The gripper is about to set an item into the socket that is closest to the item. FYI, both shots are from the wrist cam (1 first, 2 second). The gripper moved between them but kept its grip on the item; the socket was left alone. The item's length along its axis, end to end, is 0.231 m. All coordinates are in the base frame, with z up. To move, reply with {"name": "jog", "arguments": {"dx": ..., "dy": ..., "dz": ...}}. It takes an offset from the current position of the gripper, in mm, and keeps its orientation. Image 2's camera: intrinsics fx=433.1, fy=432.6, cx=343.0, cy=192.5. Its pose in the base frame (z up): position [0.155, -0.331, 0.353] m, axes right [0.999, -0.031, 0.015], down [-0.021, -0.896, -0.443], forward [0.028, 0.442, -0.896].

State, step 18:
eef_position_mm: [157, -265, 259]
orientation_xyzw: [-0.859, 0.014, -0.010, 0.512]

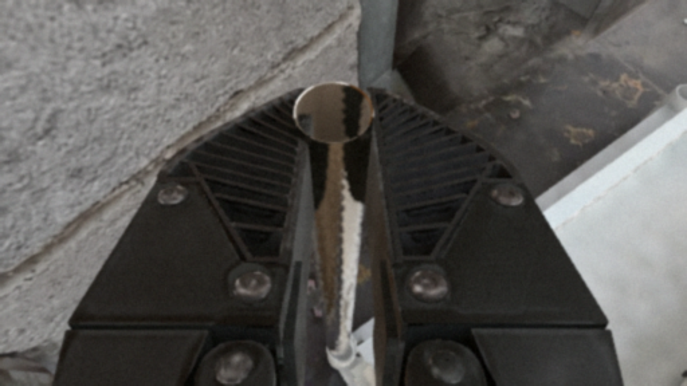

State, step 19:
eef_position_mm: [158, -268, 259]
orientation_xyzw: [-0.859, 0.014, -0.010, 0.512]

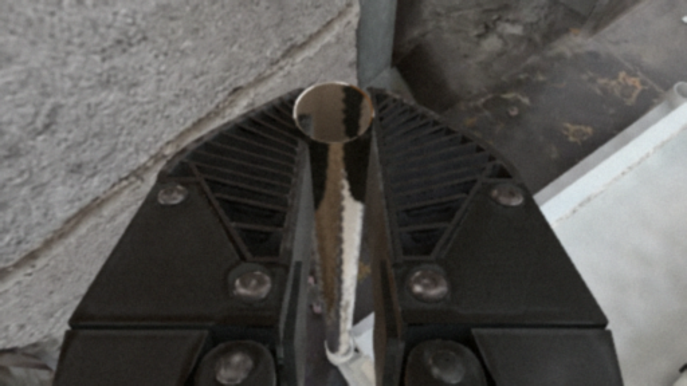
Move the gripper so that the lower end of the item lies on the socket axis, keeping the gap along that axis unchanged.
{"name": "jog", "arguments": {"dx": 2, "dy": 0, "dz": 0}}
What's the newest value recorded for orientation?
[-0.859, 0.014, -0.010, 0.512]
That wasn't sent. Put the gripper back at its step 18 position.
{"name": "jog", "arguments": {"dx": -1, "dy": 3, "dz": 0}}
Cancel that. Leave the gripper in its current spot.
{"name": "jog", "arguments": {"dx": 0, "dy": 0, "dz": 0}}
